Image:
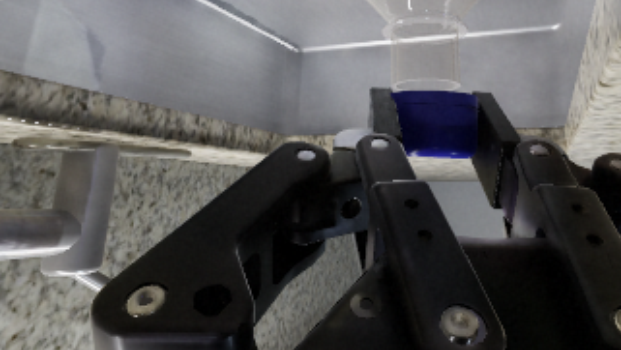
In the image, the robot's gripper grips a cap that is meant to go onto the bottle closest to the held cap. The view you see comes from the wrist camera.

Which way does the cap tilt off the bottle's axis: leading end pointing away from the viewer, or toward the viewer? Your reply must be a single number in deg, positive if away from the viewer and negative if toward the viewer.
-4
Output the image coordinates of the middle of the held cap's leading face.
(432, 95)
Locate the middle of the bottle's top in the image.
(425, 86)
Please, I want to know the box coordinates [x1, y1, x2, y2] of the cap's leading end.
[387, 90, 478, 100]
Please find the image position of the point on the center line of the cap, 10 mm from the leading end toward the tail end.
(432, 126)
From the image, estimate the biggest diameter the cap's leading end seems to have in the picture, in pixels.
90 px
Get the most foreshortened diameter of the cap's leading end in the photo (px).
10 px
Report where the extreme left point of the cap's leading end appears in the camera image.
(388, 94)
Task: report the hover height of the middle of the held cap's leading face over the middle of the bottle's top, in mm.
6.2 mm
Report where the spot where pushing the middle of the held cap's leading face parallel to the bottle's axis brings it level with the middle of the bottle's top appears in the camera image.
(431, 77)
